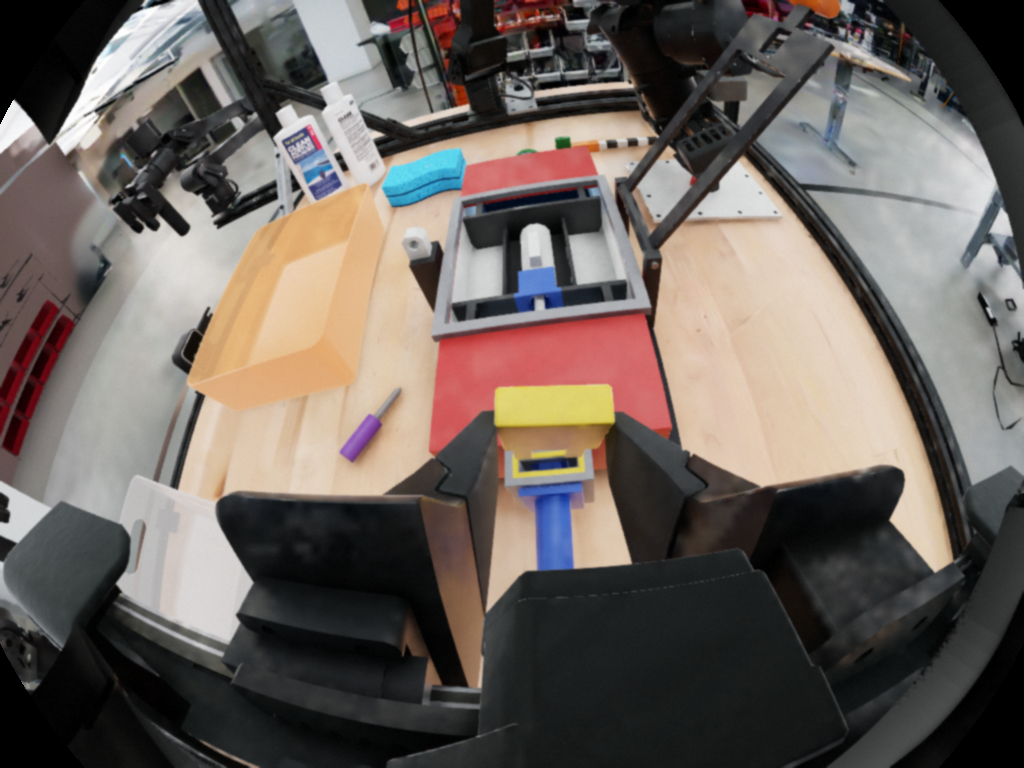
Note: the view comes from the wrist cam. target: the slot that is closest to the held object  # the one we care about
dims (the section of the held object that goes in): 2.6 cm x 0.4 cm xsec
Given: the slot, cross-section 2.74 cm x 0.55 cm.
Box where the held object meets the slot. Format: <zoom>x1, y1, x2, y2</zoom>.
<zoom>390, 310, 650, 570</zoom>
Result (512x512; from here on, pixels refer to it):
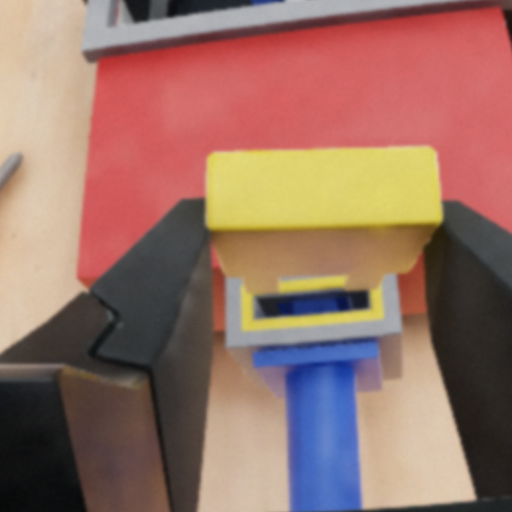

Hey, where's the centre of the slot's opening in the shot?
[311, 302]

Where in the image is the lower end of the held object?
[311, 286]

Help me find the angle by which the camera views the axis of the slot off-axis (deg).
21 deg

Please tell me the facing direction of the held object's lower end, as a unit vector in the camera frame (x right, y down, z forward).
[0.06, 0.38, 0.92]

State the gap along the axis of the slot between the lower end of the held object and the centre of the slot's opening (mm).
29.7 mm

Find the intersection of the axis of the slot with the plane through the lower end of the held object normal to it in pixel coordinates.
[294, 254]

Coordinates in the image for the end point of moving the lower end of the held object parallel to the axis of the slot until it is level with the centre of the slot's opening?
[325, 330]

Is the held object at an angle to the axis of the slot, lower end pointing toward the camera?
No

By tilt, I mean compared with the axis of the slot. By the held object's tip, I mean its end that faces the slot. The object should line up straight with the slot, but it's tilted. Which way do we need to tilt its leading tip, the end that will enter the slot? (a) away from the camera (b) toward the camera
b

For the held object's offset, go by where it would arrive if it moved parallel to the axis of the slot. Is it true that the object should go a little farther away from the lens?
Yes

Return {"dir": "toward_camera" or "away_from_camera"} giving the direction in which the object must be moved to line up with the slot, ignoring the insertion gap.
{"dir": "away_from_camera"}

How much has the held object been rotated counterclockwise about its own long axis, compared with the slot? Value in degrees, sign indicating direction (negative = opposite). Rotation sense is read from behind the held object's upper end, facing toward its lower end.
-2

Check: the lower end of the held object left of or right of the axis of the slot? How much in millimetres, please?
Right, 1.1 mm

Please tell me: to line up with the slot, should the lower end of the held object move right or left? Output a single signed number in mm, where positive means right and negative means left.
-1.1

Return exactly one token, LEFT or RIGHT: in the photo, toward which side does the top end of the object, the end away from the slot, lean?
RIGHT

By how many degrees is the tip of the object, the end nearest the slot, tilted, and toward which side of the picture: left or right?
5° to the left

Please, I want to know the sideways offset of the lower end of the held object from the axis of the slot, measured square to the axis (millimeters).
8.0 mm
